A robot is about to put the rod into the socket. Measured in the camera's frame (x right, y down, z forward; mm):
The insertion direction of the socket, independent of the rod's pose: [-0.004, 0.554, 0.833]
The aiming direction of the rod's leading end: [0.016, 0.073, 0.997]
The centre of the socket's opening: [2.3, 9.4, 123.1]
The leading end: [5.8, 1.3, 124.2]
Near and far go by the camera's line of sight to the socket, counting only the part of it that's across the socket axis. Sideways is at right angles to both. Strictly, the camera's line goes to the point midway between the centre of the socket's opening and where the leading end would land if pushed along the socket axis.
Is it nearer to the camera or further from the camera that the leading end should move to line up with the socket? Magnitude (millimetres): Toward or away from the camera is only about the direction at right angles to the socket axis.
7 mm nearer

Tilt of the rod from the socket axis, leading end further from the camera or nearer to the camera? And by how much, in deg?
29° further

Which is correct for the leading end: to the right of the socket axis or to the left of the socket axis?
Right
